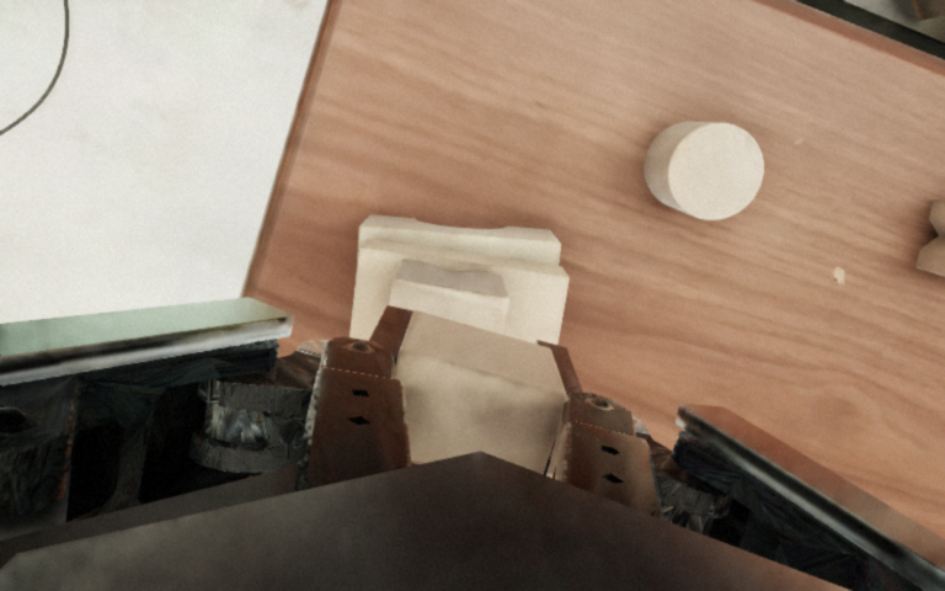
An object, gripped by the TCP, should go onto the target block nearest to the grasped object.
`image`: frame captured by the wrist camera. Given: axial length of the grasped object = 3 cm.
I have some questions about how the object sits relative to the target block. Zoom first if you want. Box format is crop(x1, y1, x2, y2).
crop(340, 250, 660, 570)
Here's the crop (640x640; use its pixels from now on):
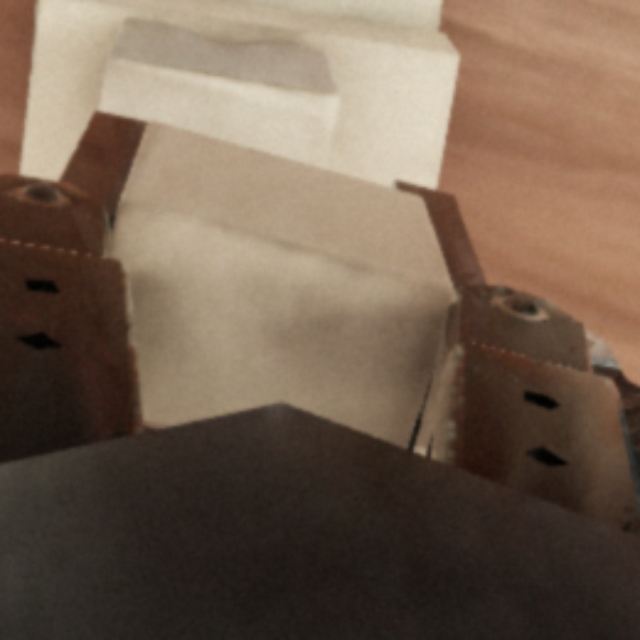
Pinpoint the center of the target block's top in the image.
(205, 189)
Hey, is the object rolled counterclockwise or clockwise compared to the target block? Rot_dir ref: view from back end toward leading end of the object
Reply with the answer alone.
clockwise
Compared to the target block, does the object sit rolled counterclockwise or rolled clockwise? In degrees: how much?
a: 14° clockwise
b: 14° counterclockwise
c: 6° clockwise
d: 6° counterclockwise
c
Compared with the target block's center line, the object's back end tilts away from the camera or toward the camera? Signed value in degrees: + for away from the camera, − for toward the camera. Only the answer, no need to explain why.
-1
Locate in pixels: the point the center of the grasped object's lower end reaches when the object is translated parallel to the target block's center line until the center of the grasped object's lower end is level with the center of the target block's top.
(246, 190)
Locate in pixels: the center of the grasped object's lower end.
(249, 286)
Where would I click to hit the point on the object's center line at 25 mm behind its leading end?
(244, 380)
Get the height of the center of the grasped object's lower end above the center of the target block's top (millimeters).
34.9 mm
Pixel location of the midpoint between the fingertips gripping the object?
(254, 235)
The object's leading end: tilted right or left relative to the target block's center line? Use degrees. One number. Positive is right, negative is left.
1
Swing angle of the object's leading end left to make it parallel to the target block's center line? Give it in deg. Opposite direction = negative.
1
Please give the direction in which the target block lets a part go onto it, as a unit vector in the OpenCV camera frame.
[-0.02, -0.22, 0.98]
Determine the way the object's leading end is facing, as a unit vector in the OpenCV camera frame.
[0.00, -0.20, 0.98]
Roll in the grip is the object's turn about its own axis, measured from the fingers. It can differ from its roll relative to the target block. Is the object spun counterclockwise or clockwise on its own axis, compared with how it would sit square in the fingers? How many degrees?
clockwise, 3°
